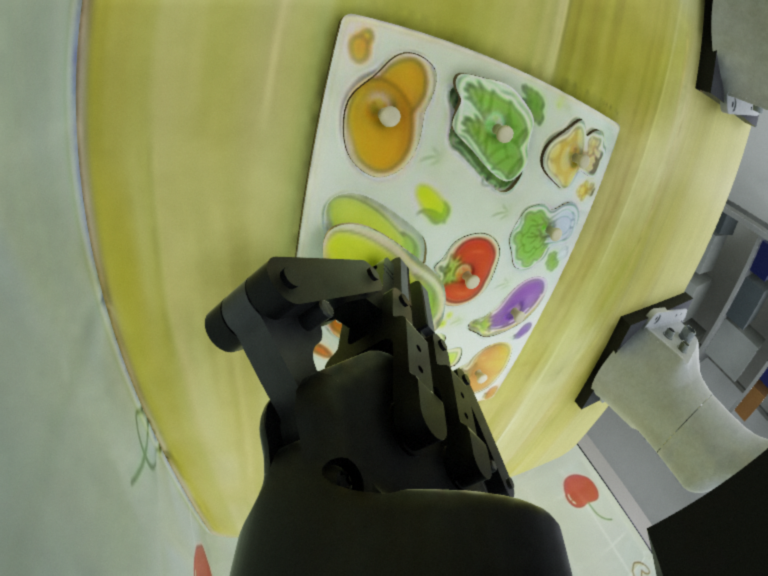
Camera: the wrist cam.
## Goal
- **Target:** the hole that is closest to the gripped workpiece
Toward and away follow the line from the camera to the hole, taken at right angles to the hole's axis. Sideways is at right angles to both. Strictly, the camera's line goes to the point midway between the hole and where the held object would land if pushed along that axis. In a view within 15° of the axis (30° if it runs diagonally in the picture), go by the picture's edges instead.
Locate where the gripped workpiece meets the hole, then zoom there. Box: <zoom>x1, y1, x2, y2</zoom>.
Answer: <zoom>290, 40, 560, 310</zoom>
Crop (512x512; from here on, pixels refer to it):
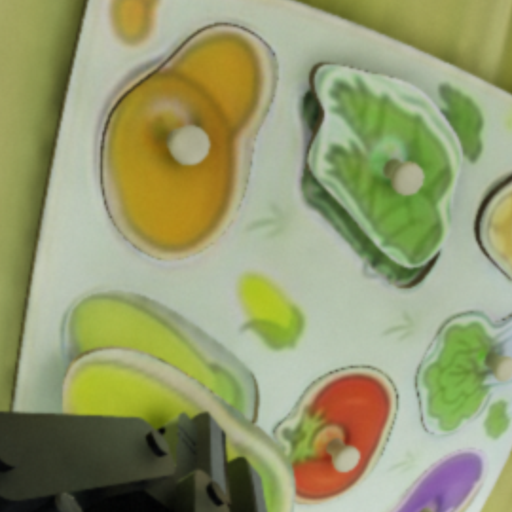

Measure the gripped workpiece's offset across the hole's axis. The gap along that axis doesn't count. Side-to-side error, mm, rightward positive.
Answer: -7.9 mm

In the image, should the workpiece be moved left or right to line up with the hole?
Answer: Right

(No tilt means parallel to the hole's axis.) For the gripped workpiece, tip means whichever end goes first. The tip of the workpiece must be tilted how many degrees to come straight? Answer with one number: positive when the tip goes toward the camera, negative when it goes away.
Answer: +13°

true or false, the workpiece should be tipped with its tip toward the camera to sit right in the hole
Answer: true

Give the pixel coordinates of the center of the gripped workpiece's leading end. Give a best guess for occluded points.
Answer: x=178, y=466

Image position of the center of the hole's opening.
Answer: x=165, y=392

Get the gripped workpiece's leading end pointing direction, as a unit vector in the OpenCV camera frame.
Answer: [-0.19, -0.40, 0.90]

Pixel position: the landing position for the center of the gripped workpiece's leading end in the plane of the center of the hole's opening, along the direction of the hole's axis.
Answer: x=144, y=405

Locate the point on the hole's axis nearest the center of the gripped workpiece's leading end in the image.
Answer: x=202, y=451
